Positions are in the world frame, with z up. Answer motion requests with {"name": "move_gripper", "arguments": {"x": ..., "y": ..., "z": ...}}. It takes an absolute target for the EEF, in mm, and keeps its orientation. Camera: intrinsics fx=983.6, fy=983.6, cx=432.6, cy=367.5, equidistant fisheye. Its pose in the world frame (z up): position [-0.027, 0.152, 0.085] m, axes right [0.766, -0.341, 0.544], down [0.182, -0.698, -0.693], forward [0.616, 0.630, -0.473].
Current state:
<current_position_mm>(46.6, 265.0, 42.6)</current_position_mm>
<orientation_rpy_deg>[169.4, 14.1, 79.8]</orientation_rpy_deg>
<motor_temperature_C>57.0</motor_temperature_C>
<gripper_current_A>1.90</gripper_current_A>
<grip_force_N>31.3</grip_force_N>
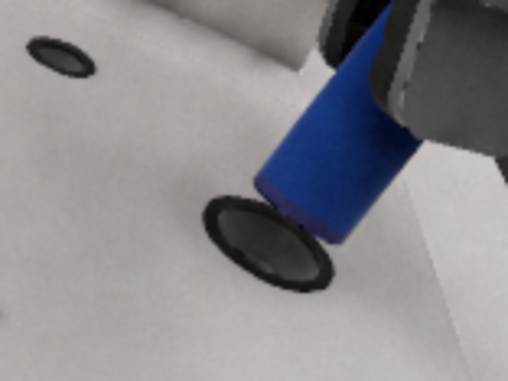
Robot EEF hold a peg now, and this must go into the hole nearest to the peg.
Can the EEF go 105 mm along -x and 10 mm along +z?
{"name": "move_gripper", "arguments": {"x": -58.4, "y": 265.0, "z": 52.6}}
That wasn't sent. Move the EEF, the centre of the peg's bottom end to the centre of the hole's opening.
{"name": "move_gripper", "arguments": {"x": 46.7, "y": 267.0, "z": 35.6}}
